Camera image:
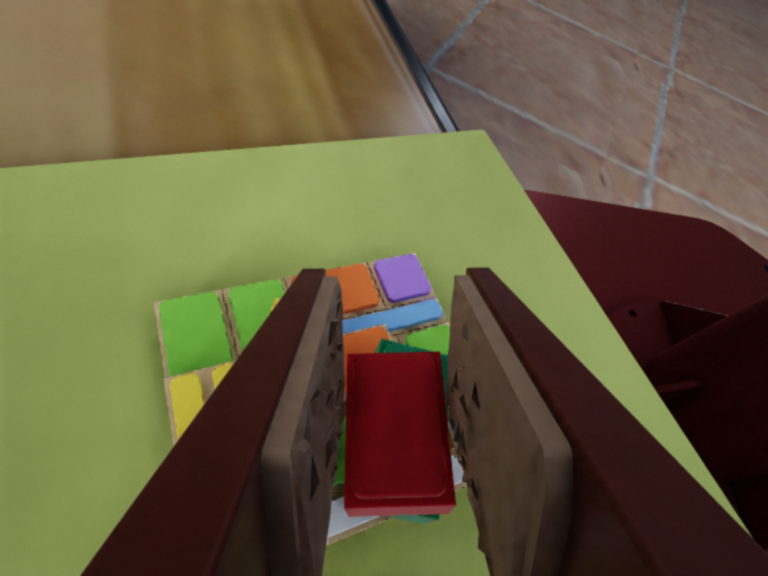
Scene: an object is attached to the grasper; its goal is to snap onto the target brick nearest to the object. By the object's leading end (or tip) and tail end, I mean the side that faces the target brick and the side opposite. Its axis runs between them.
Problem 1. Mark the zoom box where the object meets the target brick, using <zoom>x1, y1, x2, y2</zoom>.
<zoom>110, 156, 530, 576</zoom>
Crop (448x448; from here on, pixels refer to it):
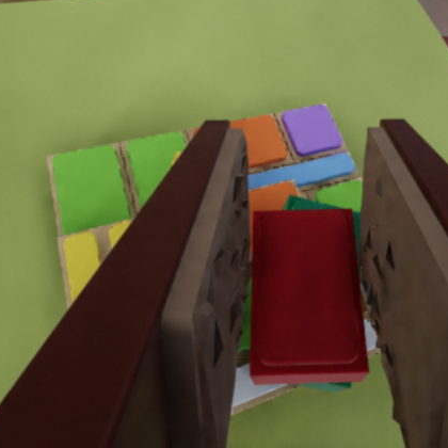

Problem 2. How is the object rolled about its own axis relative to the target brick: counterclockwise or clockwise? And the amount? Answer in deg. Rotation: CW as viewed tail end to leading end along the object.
11° counterclockwise

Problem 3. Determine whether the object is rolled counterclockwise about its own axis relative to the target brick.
yes

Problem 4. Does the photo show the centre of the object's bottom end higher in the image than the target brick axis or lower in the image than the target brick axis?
lower

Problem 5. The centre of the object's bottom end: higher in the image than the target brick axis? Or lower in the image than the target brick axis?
lower

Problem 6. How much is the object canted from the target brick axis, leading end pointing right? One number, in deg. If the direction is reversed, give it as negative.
13

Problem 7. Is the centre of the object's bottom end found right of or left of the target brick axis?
left

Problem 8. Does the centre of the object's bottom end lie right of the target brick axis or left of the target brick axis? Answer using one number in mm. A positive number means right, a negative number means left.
-4

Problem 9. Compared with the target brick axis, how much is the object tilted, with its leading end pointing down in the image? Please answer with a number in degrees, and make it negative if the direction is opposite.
1

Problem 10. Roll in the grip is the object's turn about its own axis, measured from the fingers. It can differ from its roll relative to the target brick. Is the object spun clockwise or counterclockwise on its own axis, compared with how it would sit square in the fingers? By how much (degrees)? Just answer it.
1° counterclockwise

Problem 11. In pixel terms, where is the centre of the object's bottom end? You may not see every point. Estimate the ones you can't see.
(304, 301)

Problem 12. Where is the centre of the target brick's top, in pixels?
(320, 278)

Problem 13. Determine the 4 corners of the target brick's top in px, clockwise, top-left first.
(295, 195), (363, 212), (349, 378), (267, 360)

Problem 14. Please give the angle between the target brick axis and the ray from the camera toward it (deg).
22

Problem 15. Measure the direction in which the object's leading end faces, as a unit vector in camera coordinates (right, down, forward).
[0.01, 0.55, 0.83]

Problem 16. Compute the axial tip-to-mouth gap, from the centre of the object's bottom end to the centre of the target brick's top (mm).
5

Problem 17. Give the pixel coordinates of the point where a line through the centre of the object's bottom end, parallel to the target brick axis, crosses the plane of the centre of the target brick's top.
(298, 308)

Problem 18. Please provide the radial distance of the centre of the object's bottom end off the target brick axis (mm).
7
